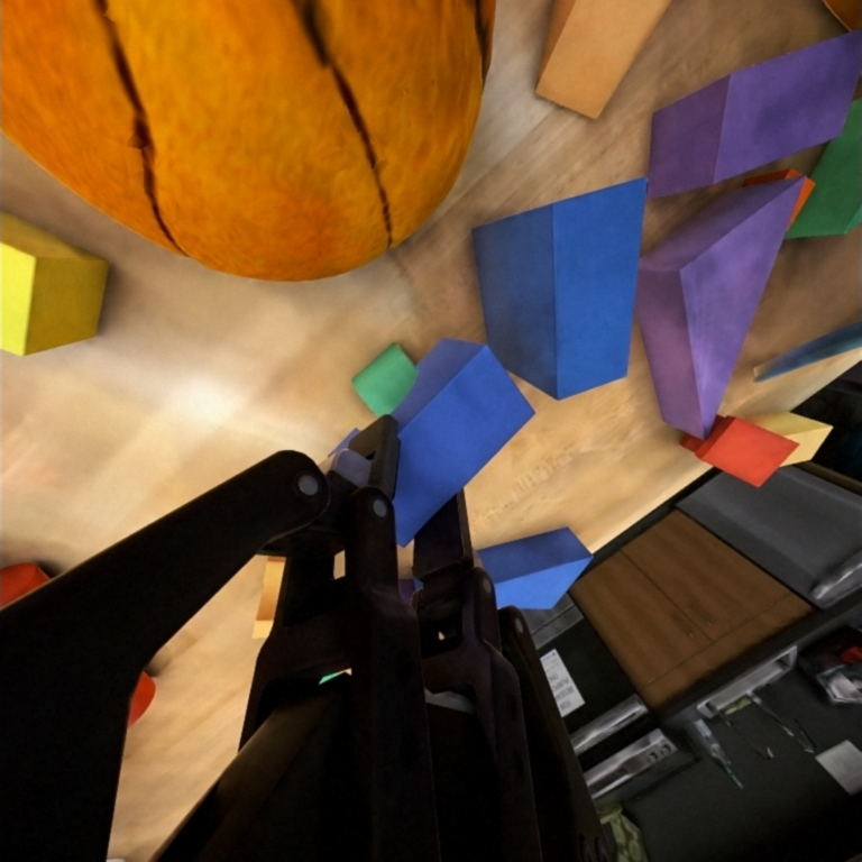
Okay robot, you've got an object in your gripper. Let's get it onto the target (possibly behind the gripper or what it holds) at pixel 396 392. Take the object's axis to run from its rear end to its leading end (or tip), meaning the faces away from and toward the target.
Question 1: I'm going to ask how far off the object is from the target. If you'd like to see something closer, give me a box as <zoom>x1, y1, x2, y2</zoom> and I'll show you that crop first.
<zoom>270, 310, 500, 540</zoom>
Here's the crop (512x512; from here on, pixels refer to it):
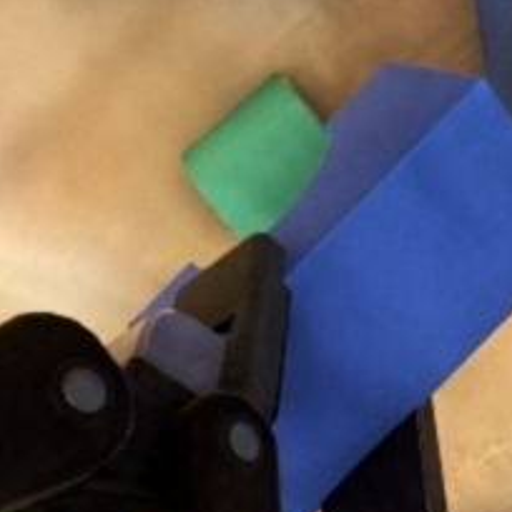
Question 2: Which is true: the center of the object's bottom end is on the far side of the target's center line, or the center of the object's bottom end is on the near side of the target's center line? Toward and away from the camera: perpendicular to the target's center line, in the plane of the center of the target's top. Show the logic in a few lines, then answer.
Leading end at [316, 249], target at [281, 184]
Gap along the axis ≈ 37.6 mm
Pushed straight on, it lands at [287, 187]
Its miss has a component of 5.5 px to the far side
Scale that way ≈ 3.6 px/mm
Offset = 5.5 / 3.6 = 1.5 mm
Answer: Far side
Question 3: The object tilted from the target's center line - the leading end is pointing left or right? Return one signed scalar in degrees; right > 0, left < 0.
-8
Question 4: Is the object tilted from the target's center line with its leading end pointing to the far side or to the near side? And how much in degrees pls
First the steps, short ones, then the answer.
If it were straight, the object would be seen about 28° from end-on
It's seen about 25° from end-on
Its rear end leans 28 - 25 = 3° to the near side, so its leading end points to the far side
Answer: Far side, 3 deg
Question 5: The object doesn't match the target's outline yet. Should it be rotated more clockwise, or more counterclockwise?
It should be rotated more clockwise.
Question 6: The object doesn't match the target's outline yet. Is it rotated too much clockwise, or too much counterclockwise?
It's rotated too much counterclockwise.
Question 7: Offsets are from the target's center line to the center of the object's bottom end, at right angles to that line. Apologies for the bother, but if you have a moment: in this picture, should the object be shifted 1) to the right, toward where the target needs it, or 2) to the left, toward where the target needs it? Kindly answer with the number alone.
2
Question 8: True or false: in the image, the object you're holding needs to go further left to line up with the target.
True
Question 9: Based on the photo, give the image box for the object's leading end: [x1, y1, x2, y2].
[125, 59, 484, 417]
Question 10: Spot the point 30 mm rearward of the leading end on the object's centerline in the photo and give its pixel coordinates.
[366, 303]
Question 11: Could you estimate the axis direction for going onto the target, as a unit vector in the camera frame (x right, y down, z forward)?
[-0.25, -0.46, 0.85]
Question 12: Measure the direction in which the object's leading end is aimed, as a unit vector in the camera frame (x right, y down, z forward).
[-0.35, -0.34, 0.87]
